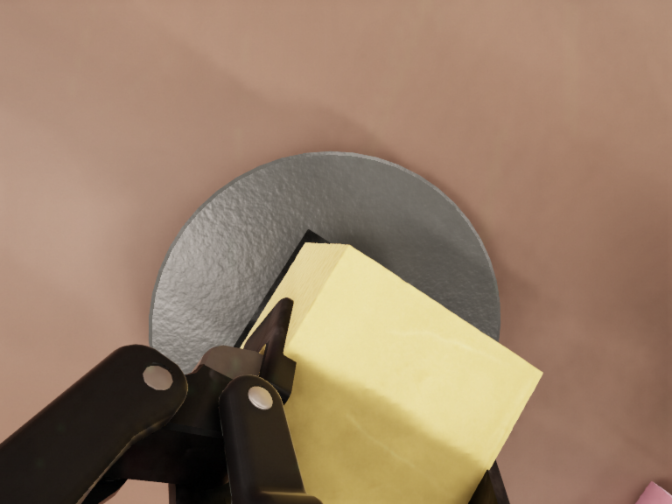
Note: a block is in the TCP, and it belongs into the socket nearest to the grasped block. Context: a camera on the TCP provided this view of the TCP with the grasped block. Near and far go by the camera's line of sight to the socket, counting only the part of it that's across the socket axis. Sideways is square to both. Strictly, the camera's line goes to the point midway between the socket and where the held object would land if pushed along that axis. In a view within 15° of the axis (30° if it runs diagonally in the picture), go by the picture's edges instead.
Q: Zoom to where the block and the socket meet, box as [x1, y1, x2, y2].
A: [140, 134, 510, 504]
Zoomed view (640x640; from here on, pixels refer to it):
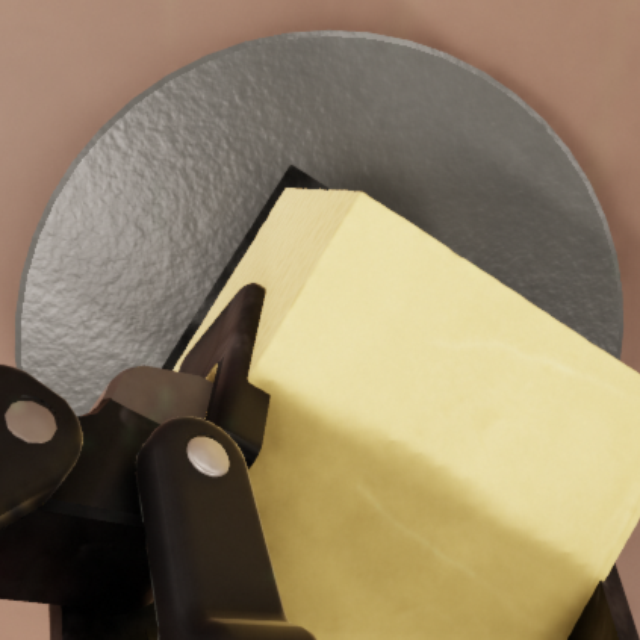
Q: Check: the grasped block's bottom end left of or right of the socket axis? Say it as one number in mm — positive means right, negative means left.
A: -3.4
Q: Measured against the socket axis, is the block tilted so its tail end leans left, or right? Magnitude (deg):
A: right, 8.1°
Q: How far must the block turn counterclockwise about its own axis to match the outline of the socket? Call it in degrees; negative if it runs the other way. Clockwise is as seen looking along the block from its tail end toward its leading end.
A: 0.4
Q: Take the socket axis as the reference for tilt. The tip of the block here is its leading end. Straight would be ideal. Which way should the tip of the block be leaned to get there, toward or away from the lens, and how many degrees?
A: Toward the lens, 3.4°
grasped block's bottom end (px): (335,389)
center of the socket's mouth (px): (333,342)
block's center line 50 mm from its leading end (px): (412,469)
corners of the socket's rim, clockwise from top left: (290,164), (508,301), (372,509), (150,384)
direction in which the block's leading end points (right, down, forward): [-0.24, -0.02, 0.97]
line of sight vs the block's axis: 19.2°
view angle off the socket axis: 18.2°
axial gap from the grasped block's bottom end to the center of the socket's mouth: 31.1 mm
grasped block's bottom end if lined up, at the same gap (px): (351,386)
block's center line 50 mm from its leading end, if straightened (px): (376,506)
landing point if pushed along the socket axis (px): (319,344)
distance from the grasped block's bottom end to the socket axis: 3.5 mm
